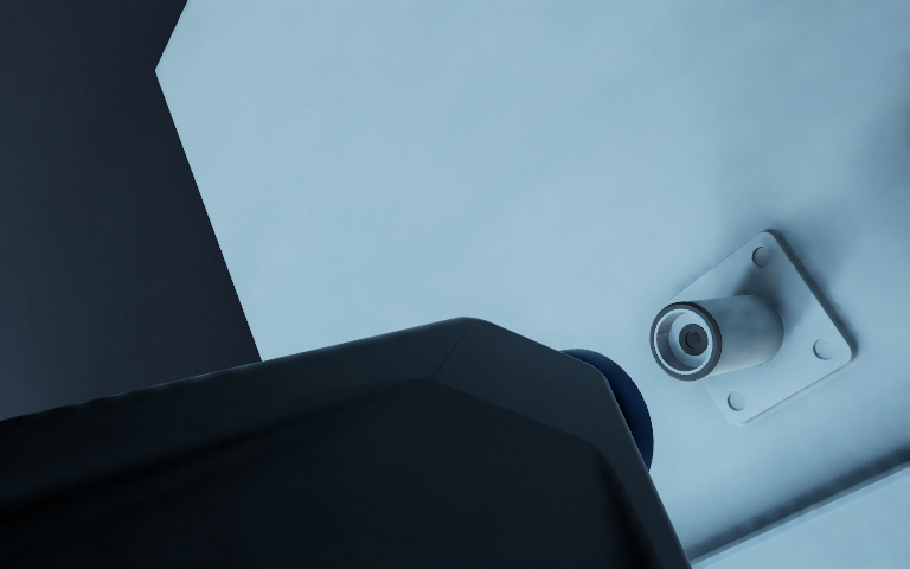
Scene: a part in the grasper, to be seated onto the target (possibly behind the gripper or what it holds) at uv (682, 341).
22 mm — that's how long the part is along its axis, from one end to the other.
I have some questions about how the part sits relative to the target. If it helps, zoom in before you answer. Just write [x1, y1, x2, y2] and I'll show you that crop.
[370, 90, 820, 540]
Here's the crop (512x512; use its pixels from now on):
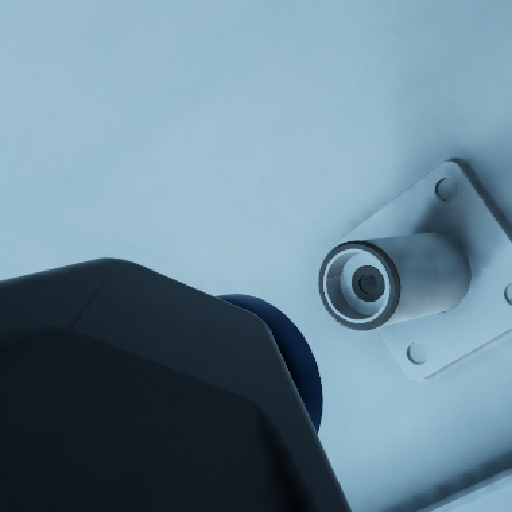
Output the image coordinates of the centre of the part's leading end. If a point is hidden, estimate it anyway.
(245, 385)
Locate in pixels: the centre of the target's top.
(355, 286)
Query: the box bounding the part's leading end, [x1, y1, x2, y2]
[175, 293, 326, 479]
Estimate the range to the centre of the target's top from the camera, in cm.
8.9 cm
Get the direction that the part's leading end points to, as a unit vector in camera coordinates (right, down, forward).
[0.71, -0.03, 0.70]
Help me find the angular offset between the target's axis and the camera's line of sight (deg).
31°
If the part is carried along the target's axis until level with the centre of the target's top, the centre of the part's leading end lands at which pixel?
(390, 345)
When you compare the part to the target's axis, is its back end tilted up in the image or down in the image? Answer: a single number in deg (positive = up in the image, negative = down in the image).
1
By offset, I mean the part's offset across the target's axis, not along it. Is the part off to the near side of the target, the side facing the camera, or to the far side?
near
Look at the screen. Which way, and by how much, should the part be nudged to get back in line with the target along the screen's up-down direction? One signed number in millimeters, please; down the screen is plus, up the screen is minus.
-5.9 mm
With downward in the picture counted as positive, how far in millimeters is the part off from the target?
+5.9 mm
